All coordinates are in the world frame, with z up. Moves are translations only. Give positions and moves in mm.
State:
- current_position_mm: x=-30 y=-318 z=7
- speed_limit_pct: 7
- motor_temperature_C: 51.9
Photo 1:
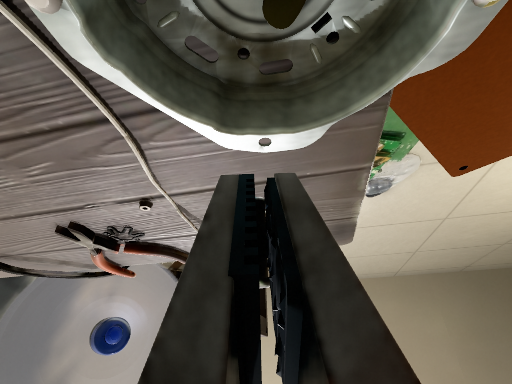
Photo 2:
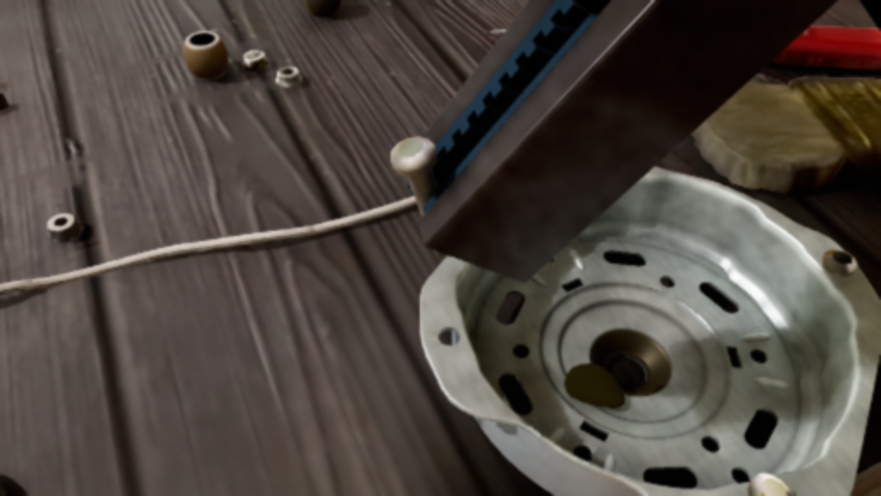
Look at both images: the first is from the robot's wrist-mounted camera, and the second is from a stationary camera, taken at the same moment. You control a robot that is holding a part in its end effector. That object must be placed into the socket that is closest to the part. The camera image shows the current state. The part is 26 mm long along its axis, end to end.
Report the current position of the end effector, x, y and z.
x=-30 y=-318 z=7
